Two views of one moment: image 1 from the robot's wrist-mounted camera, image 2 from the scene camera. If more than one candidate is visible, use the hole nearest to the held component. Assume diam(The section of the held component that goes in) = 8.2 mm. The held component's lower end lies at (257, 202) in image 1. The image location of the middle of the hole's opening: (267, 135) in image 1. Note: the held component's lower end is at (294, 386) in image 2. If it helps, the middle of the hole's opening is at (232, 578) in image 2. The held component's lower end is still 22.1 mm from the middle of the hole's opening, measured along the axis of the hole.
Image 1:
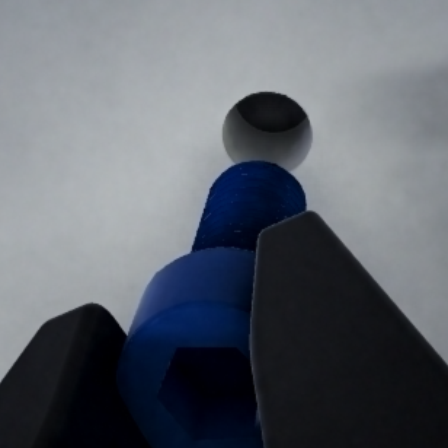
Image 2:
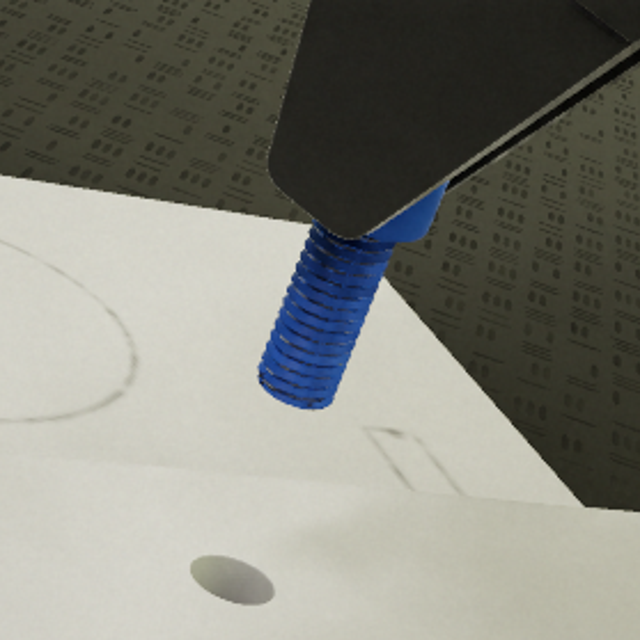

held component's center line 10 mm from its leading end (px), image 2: (327, 301)

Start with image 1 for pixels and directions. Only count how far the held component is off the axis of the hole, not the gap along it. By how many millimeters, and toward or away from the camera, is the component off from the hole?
1.6 mm toward the camera.

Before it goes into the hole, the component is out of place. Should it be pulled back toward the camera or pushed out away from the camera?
Pushed out
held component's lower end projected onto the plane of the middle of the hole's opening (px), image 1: (270, 120)

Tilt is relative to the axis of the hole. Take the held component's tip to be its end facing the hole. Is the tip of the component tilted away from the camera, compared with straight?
No
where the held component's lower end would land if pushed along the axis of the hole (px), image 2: (226, 569)
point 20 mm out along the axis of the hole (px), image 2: (294, 413)
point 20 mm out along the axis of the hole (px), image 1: (255, 210)

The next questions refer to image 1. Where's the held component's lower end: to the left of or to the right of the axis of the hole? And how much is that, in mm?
0.1 mm right
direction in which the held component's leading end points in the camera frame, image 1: [0.16, -0.36, 0.92]

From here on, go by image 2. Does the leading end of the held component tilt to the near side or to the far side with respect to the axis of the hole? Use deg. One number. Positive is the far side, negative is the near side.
4

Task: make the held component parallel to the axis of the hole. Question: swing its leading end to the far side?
no

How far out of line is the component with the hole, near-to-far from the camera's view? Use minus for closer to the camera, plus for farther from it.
+1.4 mm

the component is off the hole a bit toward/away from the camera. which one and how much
away, 1.4 mm
